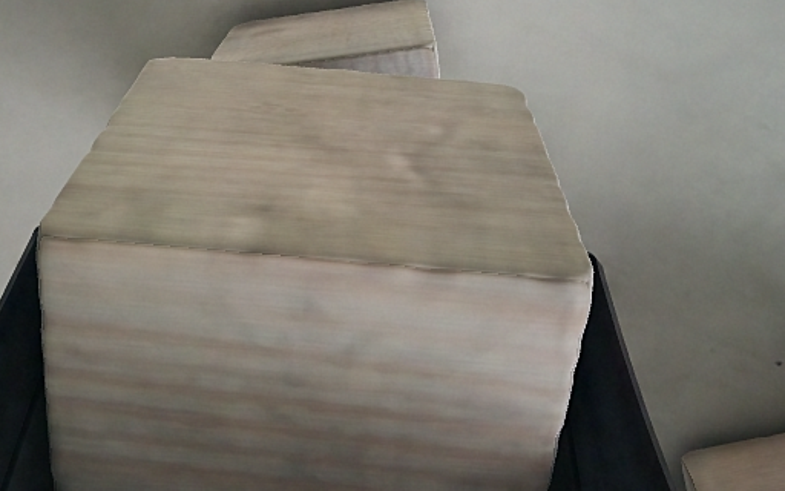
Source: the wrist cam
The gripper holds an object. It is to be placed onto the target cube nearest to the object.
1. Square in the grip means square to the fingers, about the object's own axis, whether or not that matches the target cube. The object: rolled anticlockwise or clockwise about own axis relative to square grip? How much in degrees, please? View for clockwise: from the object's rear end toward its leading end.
Clockwise, 1 degree
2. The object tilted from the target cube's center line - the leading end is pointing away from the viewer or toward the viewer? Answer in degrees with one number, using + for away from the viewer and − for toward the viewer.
-5
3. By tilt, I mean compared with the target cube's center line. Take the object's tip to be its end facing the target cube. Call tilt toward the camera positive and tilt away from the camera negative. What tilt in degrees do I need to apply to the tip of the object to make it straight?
-5°
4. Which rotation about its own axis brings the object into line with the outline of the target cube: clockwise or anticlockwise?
Anticlockwise
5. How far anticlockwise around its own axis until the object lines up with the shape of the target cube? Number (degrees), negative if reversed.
13
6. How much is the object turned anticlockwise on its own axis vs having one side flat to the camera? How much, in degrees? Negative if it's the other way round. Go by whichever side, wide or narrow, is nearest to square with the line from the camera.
2
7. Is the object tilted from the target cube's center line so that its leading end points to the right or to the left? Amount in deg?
Left, 1 degree
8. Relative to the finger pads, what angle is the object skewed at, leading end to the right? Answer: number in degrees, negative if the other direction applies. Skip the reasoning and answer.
0
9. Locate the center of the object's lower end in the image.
(324, 228)
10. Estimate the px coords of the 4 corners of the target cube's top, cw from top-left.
(195, 76), (436, 42), (462, 264), (240, 290)
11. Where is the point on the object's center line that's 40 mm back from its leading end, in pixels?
(303, 409)
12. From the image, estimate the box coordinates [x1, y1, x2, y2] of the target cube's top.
[195, 42, 462, 290]
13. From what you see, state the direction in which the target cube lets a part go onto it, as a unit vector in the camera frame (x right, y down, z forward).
[0.06, -0.36, 0.93]
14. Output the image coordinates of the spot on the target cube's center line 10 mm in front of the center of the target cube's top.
(329, 196)
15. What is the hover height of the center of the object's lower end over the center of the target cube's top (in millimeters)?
21.7 mm
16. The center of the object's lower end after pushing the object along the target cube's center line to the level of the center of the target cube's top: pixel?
(331, 174)
